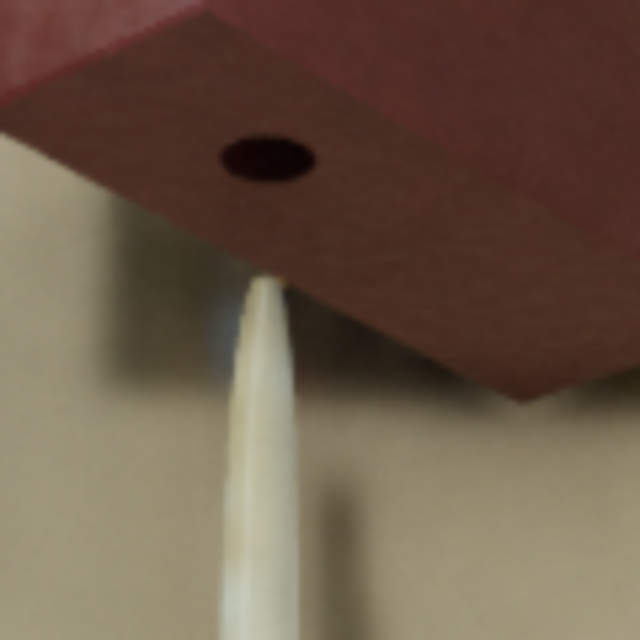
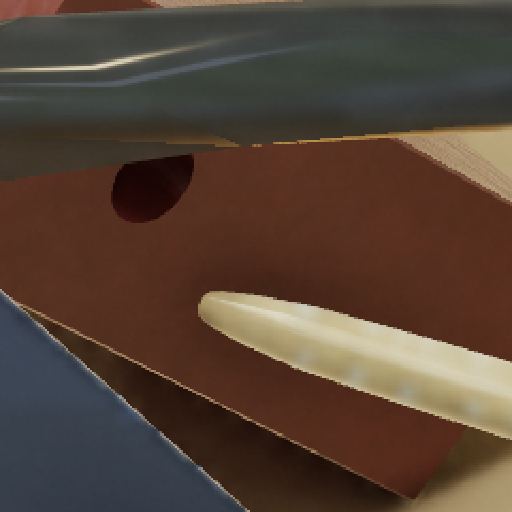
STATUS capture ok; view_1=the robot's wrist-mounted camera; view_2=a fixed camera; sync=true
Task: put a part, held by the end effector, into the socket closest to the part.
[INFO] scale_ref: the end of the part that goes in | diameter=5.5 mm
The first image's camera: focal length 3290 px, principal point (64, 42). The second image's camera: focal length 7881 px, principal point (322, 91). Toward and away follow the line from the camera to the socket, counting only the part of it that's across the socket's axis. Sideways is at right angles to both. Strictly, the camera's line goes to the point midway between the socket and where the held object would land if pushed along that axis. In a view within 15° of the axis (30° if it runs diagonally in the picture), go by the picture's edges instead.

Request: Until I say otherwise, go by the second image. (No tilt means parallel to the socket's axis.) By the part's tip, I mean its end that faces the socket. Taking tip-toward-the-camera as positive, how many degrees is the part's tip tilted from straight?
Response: -19 degrees
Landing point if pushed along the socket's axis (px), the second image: (158, 262)
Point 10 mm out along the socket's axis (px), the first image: (264, 267)
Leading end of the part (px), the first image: (265, 282)
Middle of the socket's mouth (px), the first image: (267, 159)
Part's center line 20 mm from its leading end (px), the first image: (262, 446)
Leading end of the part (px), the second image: (207, 306)
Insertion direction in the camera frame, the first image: [0.05, -0.86, 0.51]
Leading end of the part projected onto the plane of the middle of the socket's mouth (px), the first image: (267, 208)
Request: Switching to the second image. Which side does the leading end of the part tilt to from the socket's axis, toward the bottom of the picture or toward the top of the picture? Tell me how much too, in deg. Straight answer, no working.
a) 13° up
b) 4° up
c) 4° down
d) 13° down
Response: d
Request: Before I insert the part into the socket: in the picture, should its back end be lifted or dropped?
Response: Dropped
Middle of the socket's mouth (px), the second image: (152, 180)
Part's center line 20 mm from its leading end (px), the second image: (337, 347)
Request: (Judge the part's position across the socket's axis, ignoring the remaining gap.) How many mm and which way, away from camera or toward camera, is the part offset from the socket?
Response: 7.1 mm away from the camera.
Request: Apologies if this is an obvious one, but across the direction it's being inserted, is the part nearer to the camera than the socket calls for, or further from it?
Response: further
